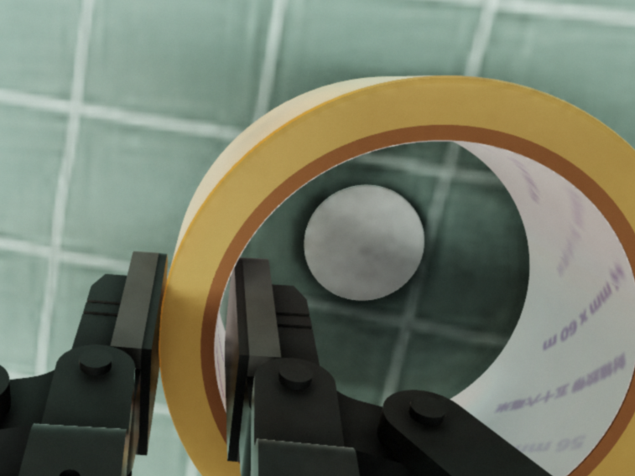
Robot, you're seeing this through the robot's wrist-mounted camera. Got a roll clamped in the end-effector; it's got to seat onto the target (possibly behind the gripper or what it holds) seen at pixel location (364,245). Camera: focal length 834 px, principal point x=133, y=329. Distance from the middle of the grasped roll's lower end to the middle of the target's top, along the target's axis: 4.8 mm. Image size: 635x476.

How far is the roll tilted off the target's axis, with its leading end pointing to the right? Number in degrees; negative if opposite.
-6
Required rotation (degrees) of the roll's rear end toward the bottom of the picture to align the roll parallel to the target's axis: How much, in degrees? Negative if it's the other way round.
0
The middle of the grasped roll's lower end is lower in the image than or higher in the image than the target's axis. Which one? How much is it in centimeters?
Lower, 0.78 cm
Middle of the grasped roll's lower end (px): x=369, y=281
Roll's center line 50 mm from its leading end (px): x=415, y=343
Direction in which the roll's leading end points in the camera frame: [0.10, -0.29, 0.95]
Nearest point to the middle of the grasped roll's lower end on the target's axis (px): x=365, y=249
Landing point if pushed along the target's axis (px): x=368, y=276
